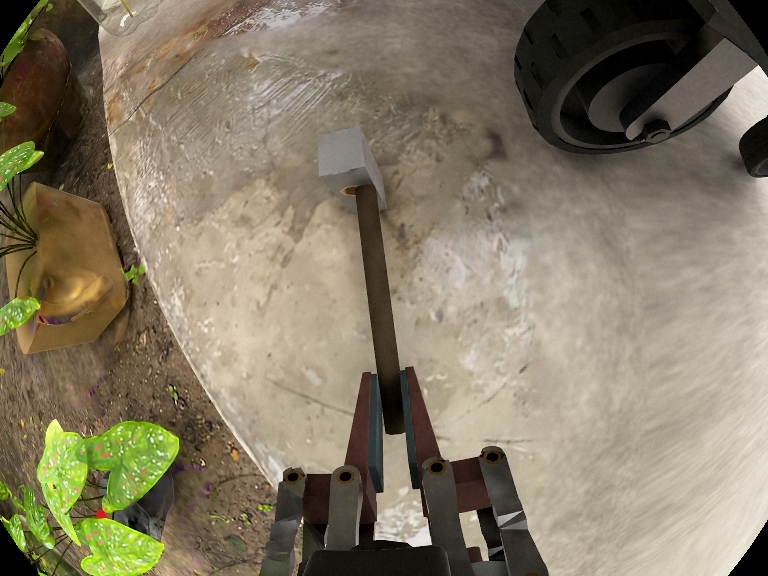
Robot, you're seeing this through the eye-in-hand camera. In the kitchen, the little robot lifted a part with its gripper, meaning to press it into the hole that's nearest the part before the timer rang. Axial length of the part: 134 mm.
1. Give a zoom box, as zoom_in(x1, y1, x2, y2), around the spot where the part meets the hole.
zoom_in(320, 150, 420, 250)
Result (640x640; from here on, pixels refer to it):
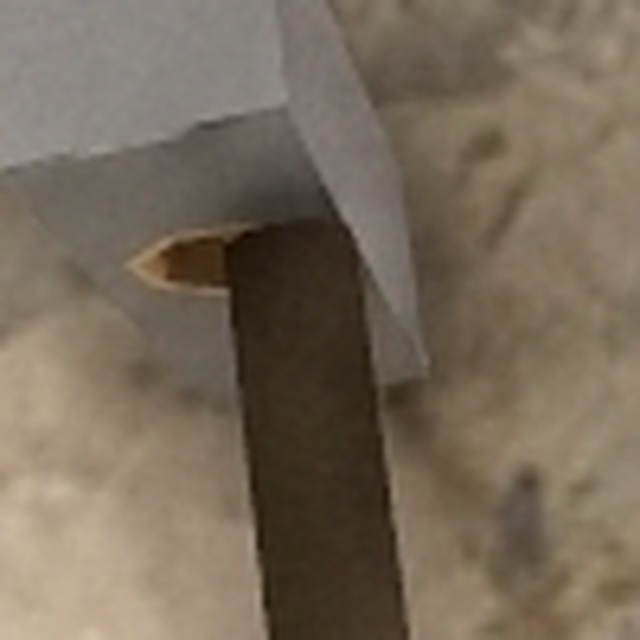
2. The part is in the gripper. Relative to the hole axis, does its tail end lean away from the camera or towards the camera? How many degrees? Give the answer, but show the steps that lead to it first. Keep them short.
Leading end at (290, 243)
30 mm back along its center line: (331, 571)
If it were straight, that would be at (329, 572)
The difference has a component of 0.2 px towards the camera
At about 2.96 px/mm, that's 0.2 / 2.96 = 0.1 mm
Its tail end leans asin(0.1 / 30) = 0° that way
=> 0 degrees
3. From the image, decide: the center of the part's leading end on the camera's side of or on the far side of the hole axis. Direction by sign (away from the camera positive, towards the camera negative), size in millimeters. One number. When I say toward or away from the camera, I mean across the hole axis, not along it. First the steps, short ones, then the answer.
Leading end at (290, 243), hole at (225, 260)
Gap along the axis ≈ 3.1 mm
Pushed straight in, it lands at (286, 211)
Its miss has a component of 41.8 px towards the camera
Scale that way ≈ 4.49 px/mm
Offset = 41.8 / 4.49 = 9.3 mm
=> -9.3
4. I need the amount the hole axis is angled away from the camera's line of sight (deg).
66 degrees
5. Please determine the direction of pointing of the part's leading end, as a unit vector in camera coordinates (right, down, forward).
[-0.13, -0.99, 0.09]
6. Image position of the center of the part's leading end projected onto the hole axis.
(229, 291)
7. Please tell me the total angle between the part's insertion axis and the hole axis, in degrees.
0 degrees
